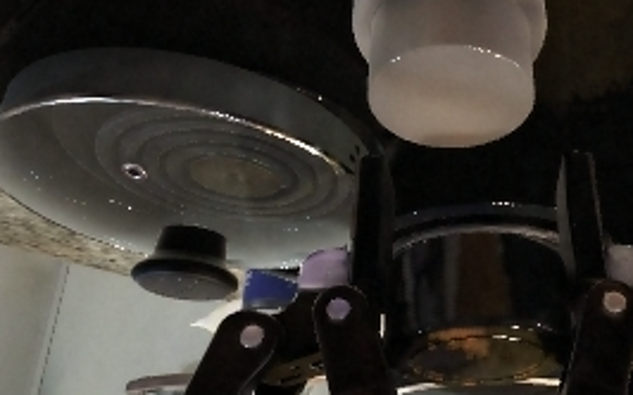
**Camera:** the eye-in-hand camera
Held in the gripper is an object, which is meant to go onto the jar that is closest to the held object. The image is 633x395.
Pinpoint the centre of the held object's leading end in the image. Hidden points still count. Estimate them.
(475, 278)
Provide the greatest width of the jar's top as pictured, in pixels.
166 px
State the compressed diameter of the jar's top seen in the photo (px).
103 px
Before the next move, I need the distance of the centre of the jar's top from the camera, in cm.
14.0 cm
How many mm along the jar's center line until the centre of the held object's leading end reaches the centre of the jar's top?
35.4 mm
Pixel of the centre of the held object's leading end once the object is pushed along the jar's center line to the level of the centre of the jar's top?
(471, 155)
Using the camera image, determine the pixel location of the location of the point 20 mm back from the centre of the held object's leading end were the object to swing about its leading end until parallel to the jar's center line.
(478, 357)
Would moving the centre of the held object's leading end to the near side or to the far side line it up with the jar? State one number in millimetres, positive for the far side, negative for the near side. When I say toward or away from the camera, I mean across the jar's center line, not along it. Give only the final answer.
-23.0
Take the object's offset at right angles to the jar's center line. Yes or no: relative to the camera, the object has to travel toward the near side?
Yes
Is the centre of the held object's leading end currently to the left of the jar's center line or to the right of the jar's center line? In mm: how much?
right, 4.8 mm
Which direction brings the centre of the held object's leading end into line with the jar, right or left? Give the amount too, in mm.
left, 4.8 mm
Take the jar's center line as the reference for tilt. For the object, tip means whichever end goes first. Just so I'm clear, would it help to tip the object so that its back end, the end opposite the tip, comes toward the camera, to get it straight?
No
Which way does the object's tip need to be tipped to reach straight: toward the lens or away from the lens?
Toward the lens, by 8°.
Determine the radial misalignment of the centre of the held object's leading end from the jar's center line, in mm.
23.5 mm
